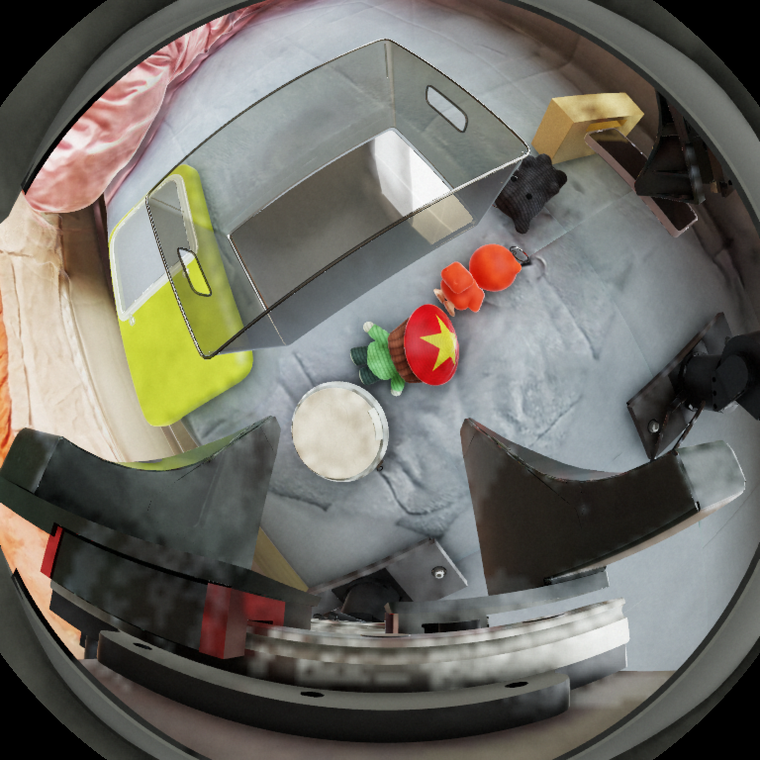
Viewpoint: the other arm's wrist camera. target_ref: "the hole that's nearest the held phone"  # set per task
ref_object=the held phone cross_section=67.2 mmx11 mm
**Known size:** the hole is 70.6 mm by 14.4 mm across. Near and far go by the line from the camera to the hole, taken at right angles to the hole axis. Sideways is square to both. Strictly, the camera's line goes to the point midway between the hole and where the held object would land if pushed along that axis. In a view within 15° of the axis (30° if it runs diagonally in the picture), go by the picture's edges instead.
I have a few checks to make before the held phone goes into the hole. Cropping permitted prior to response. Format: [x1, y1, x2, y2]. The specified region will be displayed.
[520, 90, 710, 280]
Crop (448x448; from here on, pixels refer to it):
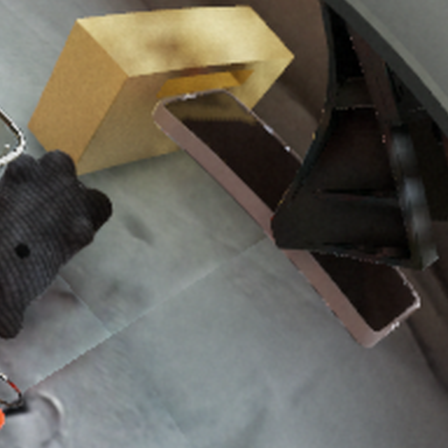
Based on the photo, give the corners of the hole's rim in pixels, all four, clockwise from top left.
x=166, y=79, x=255, y=69, x=242, y=85, x=154, y=98
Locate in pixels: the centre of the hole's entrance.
x=207, y=82
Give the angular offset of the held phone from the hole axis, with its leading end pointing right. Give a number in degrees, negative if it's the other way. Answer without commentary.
-11
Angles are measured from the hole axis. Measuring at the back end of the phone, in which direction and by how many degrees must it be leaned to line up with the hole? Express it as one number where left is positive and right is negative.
+11°
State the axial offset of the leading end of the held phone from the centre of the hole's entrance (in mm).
4.3 mm
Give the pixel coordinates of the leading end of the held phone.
x=186, y=99
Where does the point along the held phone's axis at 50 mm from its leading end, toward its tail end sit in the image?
x=263, y=172
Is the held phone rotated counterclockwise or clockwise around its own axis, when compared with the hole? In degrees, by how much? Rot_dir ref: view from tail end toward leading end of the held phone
clockwise, 6 degrees
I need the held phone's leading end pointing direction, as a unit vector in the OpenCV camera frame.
[-0.52, -0.84, 0.19]
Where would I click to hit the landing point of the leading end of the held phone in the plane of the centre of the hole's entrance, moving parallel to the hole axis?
x=180, y=93
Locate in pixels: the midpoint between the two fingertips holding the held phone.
x=302, y=202
